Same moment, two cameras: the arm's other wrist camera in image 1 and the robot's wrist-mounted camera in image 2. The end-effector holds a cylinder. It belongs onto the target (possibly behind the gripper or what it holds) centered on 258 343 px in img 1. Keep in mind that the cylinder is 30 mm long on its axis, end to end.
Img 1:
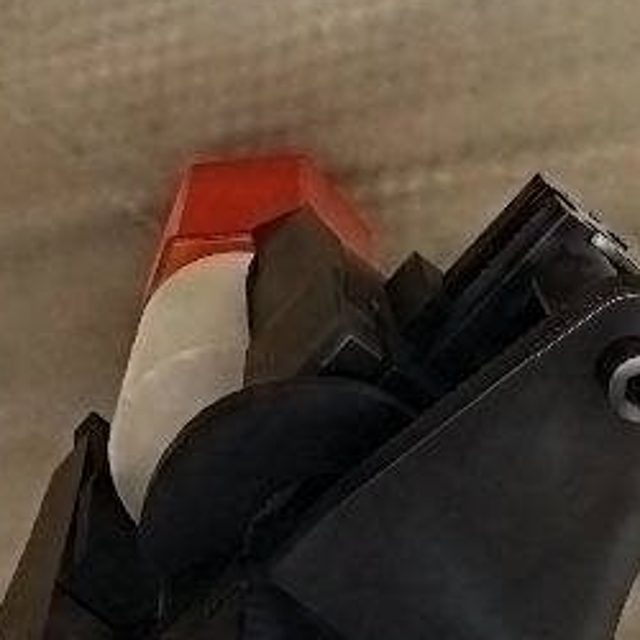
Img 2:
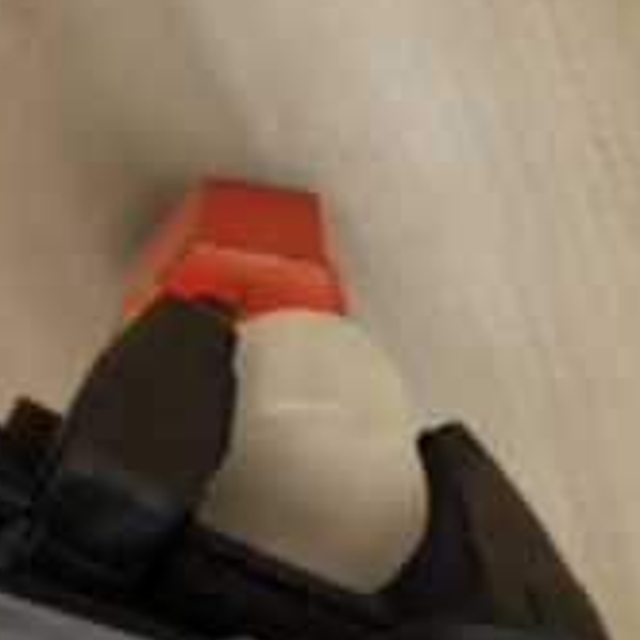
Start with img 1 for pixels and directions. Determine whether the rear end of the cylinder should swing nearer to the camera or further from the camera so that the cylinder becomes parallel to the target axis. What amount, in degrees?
0 degrees

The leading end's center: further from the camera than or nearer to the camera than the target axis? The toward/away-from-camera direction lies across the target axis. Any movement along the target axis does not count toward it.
nearer

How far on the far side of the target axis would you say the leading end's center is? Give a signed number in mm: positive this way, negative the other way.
-9
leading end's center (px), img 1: (241, 350)
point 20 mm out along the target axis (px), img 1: (254, 403)
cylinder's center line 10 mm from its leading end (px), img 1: (239, 383)
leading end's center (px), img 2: (296, 404)
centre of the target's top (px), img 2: (239, 363)
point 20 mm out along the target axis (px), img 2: (236, 418)
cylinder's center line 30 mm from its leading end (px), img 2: (304, 514)
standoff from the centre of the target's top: 22 mm
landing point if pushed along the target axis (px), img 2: (292, 344)
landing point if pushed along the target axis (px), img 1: (247, 289)
